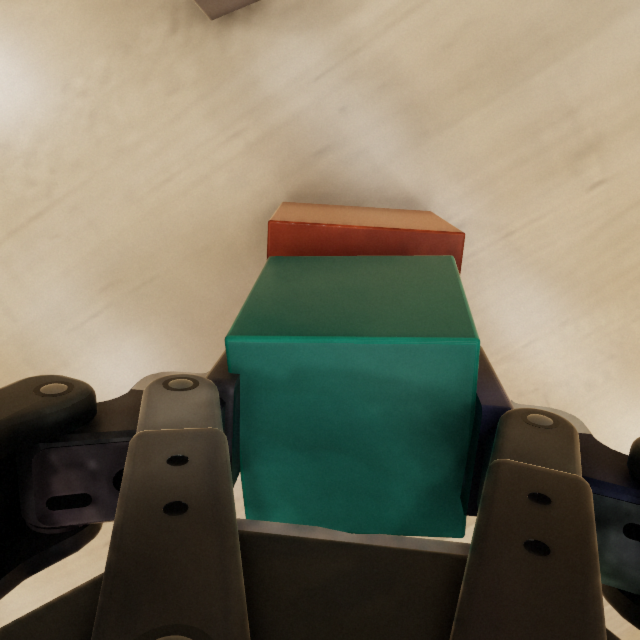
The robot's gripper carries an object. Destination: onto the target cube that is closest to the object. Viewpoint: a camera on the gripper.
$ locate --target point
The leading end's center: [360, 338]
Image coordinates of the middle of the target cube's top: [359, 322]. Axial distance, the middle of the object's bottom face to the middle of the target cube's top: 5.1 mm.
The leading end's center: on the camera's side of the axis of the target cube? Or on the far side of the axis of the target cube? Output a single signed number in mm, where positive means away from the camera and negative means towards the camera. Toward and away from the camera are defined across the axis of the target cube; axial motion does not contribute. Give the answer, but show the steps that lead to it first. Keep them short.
Leading end at [360, 338], target cube at [359, 322]
Gap along the axis ≈ 5.1 mm
Pushed straight on, it lands at [359, 332]
Its miss has a component of 9.7 px away from the camera
Scale that way ≈ 3.65 px/mm
Offset = 9.7 / 3.65 = 2.7 mm
Final answer: 2.7
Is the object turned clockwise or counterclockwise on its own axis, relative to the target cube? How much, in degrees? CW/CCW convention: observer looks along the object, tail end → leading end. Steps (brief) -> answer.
Across its leading end, its midline runs from [274, 337] to [449, 338]
Matched to the target cube, that would run from [274, 330] to [448, 346]
So it's rolled about 5° counterclockwise
Final answer: counterclockwise, 5°
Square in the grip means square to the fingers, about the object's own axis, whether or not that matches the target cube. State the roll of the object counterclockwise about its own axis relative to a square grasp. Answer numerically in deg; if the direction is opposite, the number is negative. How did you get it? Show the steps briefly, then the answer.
Across its leading end, its midline runs from [274, 337] to [449, 338]
Square in the fingers, that would run from [274, 330] to [448, 346]
So it's rolled about 5° counterclockwise
Final answer: 5
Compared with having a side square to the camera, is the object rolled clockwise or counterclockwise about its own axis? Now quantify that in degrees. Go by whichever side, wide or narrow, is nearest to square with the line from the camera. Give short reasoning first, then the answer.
Across its leading end, its midline runs from [274, 337] to [449, 338]
Square to the camera, that would run from [274, 332] to [449, 344]
So it's rolled about 4° counterclockwise
Final answer: counterclockwise, 4°
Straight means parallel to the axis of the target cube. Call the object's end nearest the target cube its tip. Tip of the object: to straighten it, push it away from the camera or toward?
Away
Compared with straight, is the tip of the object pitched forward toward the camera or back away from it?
The tip is pitched forward toward the camera.
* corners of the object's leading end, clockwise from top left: [267, 255], [454, 253], [445, 414], [280, 411]
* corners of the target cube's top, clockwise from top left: [266, 219], [467, 231], [443, 416], [260, 405]
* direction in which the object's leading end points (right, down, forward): [0.09, -0.42, 0.90]
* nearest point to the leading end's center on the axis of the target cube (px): [360, 328]
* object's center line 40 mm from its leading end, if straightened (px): [373, 403]
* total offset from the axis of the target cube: 2.7 mm
